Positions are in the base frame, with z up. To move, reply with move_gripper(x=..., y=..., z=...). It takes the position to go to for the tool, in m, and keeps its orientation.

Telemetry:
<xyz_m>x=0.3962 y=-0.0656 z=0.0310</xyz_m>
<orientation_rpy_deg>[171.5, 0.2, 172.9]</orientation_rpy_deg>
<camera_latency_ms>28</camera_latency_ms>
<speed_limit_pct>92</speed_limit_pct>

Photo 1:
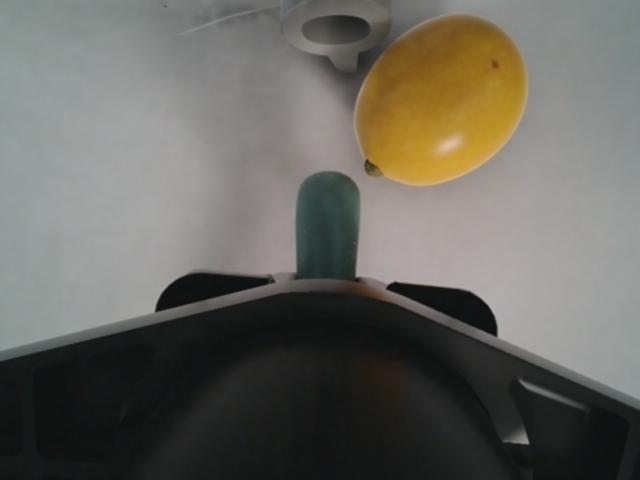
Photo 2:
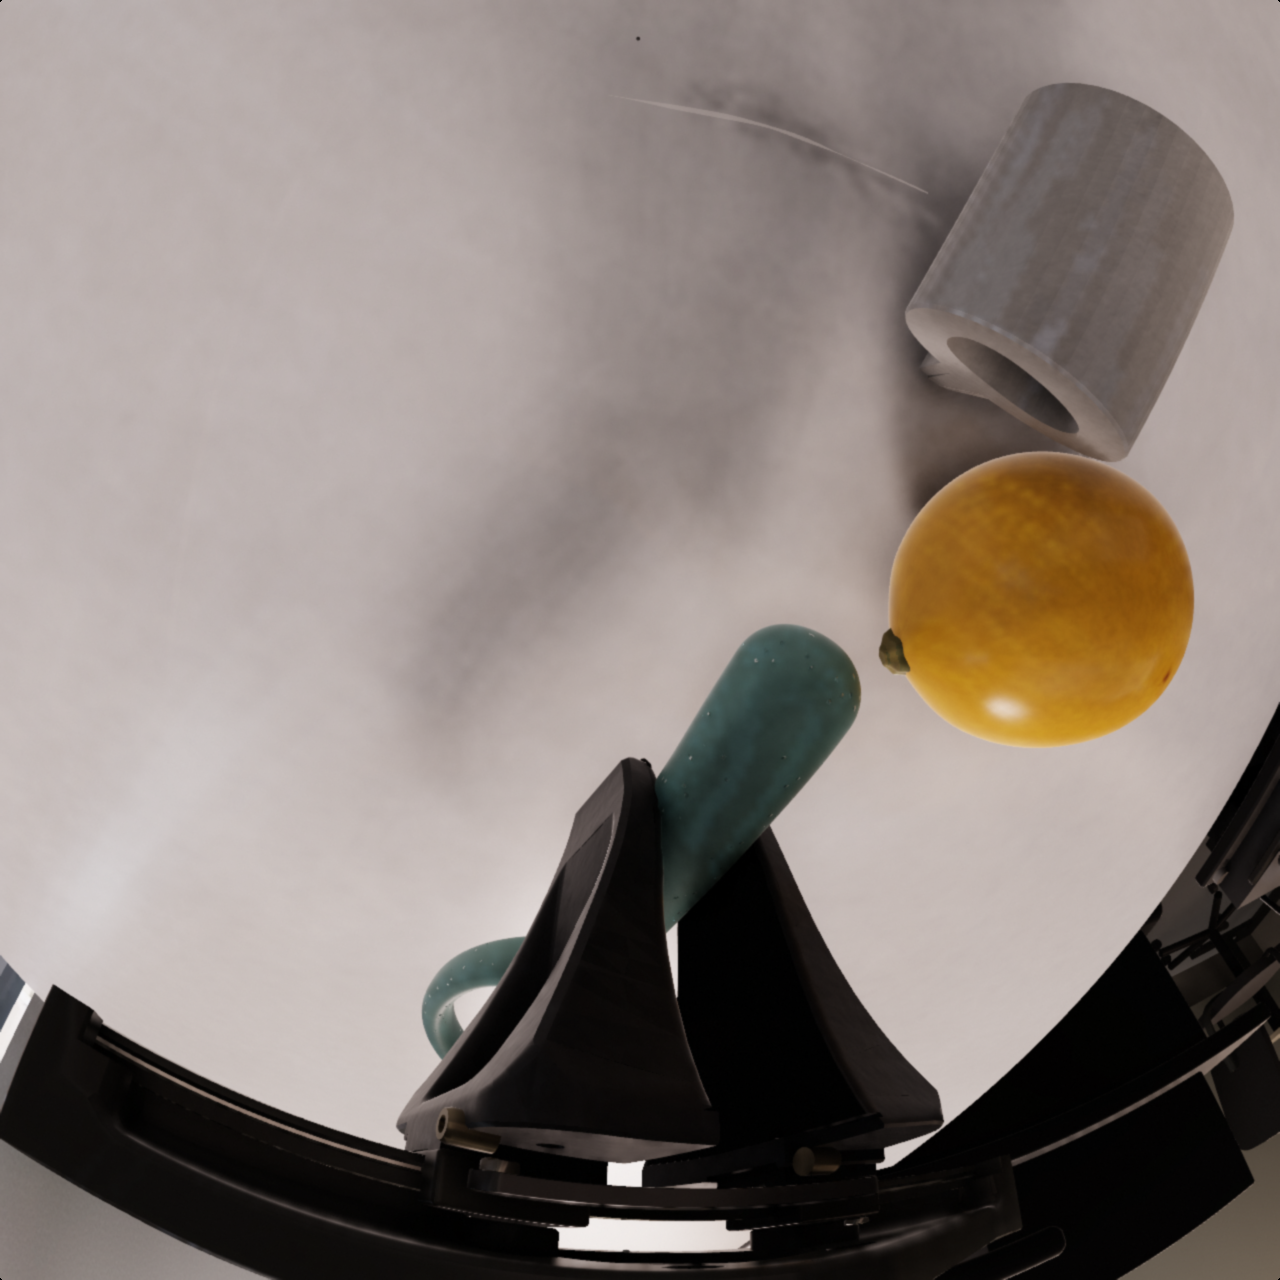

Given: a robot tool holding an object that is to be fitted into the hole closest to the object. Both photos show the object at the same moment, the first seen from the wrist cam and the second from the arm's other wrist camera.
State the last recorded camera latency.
28 ms
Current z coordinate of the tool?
0.0310
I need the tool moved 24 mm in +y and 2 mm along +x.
move_gripper(x=0.3982, y=-0.0416, z=0.0310)
